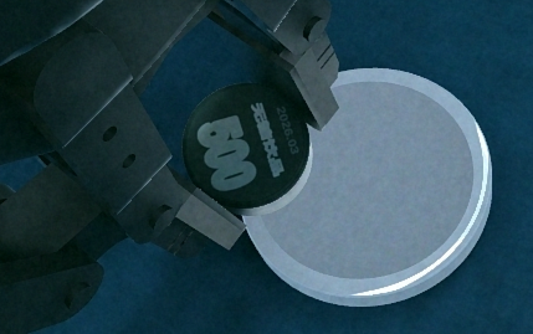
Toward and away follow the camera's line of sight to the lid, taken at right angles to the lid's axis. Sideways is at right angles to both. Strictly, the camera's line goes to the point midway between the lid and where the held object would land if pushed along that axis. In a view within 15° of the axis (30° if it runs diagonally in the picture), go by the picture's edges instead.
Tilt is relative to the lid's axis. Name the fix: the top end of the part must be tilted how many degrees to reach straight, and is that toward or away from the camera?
20 degrees away from the camera
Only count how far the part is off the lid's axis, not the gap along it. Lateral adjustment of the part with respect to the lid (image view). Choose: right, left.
Right
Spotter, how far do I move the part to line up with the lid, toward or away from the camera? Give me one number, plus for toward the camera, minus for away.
+11.8 mm
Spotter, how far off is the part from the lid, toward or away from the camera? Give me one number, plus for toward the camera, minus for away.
-11.8 mm
